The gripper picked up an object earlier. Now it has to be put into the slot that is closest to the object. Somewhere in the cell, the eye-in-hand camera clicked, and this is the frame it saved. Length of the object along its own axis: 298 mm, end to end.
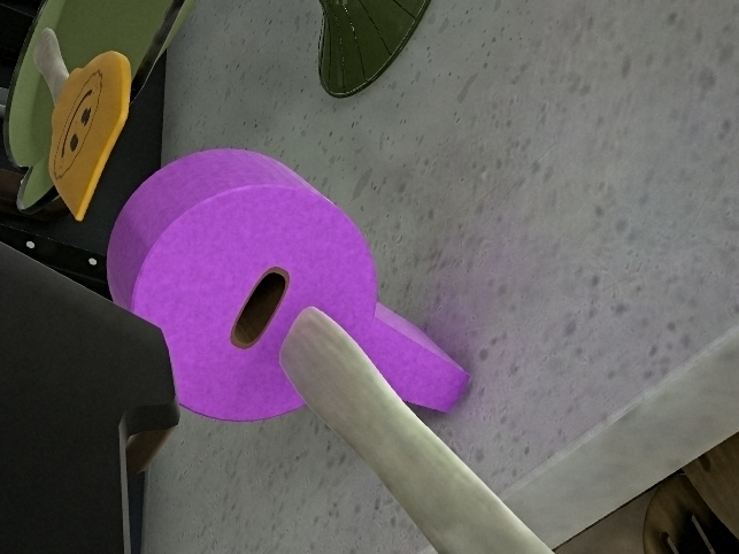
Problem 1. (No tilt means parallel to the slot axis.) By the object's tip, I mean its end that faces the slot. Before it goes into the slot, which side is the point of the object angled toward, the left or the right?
It's angled toward the right.

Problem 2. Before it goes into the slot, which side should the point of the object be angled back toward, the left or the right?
It should be angled back toward the left.

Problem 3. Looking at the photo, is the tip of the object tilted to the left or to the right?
To the right.

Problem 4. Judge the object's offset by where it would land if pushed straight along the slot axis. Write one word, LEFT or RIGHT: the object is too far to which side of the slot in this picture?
RIGHT

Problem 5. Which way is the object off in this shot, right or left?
It's off to the right.

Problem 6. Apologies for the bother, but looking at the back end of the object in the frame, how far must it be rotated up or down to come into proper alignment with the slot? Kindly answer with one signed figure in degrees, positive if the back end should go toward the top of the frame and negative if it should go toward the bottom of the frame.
-6°

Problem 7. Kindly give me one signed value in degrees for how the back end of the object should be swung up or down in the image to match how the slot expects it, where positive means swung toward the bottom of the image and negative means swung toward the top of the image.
+6°

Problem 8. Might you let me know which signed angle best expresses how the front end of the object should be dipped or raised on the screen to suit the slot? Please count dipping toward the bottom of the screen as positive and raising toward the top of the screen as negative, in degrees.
-6°
